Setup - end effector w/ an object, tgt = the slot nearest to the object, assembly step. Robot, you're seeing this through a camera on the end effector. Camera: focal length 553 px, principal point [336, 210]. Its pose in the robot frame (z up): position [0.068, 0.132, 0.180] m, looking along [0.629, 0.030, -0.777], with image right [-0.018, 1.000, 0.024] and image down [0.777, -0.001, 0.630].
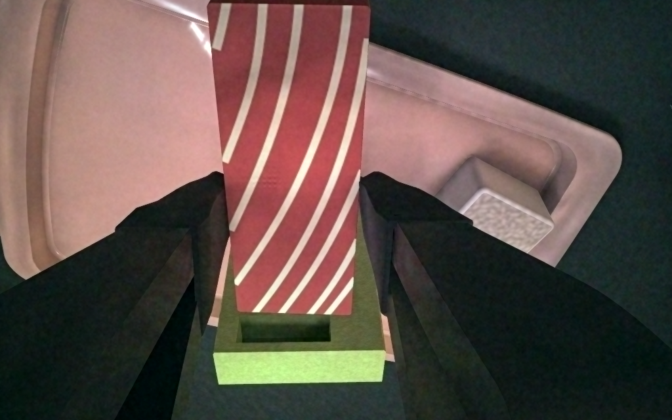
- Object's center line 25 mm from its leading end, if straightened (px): [293, 224]
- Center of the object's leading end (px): [295, 301]
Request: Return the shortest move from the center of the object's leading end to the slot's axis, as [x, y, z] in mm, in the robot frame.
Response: [0.0, -4.8, -18.6]
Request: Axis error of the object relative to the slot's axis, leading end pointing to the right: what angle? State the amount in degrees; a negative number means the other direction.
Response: -1
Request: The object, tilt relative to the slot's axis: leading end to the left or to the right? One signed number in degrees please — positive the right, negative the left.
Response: -1
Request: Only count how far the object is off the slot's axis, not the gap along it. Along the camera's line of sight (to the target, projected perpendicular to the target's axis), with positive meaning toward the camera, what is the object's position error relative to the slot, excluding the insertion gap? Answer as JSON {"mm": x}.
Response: {"mm": 18.9}
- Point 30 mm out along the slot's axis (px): [280, 258]
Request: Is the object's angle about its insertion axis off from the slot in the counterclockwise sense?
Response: No.
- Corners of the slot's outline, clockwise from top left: [239, 315], [330, 314], [331, 341], [235, 342]
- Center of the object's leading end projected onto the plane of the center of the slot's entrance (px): [298, 380]
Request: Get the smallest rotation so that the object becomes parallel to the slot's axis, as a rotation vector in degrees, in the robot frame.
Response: [0, 3, 1]
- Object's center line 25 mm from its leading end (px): [294, 219]
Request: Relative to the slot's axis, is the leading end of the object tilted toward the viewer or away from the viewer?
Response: Toward
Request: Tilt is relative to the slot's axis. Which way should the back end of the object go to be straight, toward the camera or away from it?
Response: Toward the camera, by 3°.
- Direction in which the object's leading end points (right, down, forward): [-0.03, 0.81, 0.58]
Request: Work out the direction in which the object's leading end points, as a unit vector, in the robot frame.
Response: [1.00, -0.02, 0.06]
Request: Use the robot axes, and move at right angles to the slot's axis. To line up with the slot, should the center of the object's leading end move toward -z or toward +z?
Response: -z
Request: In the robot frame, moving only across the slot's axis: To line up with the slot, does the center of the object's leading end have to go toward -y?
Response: Yes
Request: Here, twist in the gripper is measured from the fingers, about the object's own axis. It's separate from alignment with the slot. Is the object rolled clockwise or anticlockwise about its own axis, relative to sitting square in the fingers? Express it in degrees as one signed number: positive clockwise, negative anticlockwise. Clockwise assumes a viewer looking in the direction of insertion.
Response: +2
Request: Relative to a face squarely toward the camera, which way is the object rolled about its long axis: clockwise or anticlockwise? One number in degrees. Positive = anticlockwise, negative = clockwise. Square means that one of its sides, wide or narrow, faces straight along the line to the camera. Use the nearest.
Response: -3
